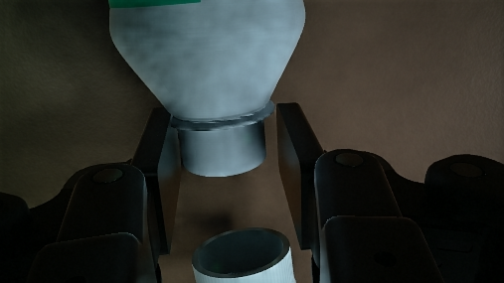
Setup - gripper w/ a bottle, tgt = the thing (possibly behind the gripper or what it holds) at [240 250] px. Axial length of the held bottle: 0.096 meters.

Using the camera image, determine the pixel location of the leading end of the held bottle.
[225, 159]
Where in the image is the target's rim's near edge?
[244, 272]
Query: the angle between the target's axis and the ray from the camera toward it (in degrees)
62°
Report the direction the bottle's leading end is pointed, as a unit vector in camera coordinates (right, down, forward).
[0.09, 0.93, 0.36]
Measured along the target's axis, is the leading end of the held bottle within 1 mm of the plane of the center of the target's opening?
no
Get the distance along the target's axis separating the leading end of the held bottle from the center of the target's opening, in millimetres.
28.7 mm
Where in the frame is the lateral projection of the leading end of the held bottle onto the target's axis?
[224, 159]
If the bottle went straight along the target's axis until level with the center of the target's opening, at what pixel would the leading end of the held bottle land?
[240, 249]
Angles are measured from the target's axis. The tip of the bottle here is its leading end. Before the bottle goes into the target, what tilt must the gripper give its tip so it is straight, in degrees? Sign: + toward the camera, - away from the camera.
+8°
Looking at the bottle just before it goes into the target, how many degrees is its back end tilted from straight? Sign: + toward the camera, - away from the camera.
+8°
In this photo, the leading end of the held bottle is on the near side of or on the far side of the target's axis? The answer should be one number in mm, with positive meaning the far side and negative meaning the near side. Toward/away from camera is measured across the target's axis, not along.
+0.1
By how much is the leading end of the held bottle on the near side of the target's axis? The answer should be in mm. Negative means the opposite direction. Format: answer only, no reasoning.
-0.1
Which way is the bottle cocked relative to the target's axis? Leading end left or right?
left
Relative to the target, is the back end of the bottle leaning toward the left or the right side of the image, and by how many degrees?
Toward the right side, 3 degrees
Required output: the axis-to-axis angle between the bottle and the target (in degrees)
9°
